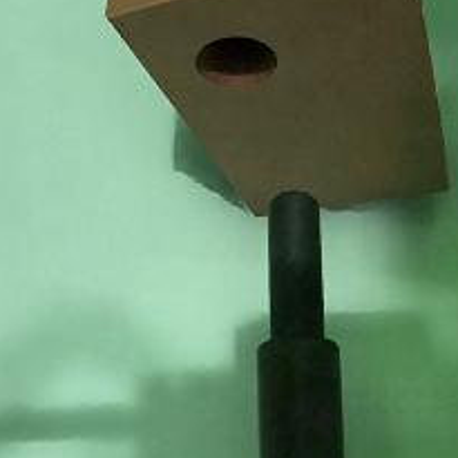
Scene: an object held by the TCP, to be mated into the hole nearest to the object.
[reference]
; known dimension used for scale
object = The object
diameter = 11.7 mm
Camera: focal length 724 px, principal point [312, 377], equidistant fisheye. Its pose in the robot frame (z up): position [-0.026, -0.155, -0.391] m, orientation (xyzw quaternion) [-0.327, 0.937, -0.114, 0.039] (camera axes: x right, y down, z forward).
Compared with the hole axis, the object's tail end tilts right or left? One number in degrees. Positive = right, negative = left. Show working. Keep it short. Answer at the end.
Leading end at [293, 200]
20 mm back along its center line: [297, 328]
If it were straight, that would be at [297, 327]
The difference has a component of 0.7 px left
At about 7.12 px/mm, that's 0.7 / 7.12 = 0.1 mm
Its tail end leans asin(0.1 / 20) = 0° that way
=> 0

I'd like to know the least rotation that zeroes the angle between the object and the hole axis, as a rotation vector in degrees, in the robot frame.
[1, 1, 0]

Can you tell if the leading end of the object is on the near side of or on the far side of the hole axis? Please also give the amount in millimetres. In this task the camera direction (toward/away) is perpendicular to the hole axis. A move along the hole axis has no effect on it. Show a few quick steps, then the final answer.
Leading end at [293, 200], hole at [236, 62]
Gap along the axis ≈ 22.0 mm
Pushed straight in, it lands at [289, 84]
Its miss has a component of 22.2 px to the far side
Scale that way ≈ 3.75 px/mm
Offset = 22.2 / 3.75 = 5.9 mm
=> Far side, 5.9 mm

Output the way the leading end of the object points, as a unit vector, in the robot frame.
[0.65, -0.76, 0.01]

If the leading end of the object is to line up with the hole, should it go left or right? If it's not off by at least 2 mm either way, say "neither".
Left

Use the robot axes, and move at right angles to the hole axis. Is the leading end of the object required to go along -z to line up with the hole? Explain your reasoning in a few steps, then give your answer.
Move right ≈ -8.4 mm, along [-0.76, -0.65, -0.05]
Move to the far side ≈ -5.9 mm, along [0.04, 0.03, -1.00]
z: -8.4 × -0.05 + -5.9 × -1.0 = 6.3 mm
=> No
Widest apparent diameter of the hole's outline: 82 px
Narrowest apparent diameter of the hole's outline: 50 px
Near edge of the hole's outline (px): [234, 36]
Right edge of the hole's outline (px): [277, 62]
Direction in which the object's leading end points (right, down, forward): [-0.04, -0.97, 0.22]
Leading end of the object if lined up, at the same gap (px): [235, 183]
